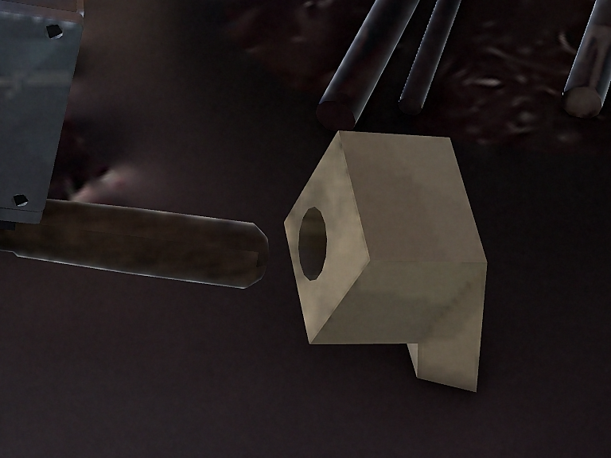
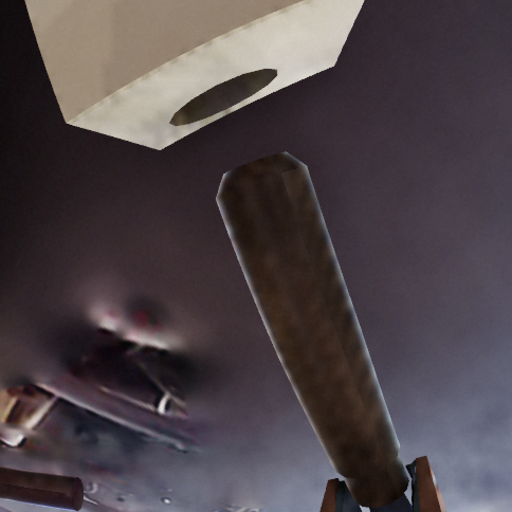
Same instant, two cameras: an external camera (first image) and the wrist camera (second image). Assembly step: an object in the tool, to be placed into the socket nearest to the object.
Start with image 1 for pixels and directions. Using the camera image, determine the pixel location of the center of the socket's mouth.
(312, 243)

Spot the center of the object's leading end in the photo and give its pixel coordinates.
(261, 257)

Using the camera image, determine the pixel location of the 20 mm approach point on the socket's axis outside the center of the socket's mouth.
(269, 242)

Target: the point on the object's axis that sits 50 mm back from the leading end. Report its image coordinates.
(149, 242)

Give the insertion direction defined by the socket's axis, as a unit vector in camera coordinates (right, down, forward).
[0.92, 0.03, 0.38]

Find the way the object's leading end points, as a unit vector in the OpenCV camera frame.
[0.94, 0.13, 0.32]

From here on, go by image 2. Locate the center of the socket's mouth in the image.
(224, 97)

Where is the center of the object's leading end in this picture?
(255, 163)

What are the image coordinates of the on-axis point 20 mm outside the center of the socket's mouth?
(253, 162)

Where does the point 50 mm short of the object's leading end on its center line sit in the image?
(309, 317)

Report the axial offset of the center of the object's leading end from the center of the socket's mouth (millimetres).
19.5 mm

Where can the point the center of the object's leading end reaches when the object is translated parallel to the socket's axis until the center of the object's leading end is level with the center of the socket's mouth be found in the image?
(228, 105)

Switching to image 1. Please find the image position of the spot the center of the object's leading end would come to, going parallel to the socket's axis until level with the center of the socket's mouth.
(302, 258)

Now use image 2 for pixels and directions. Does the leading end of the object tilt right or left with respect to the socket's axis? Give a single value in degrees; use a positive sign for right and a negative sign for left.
7

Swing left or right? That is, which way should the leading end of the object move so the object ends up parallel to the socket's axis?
left

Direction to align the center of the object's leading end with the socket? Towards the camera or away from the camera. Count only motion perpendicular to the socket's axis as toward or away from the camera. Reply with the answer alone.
towards

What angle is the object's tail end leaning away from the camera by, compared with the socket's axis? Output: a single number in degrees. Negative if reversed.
0
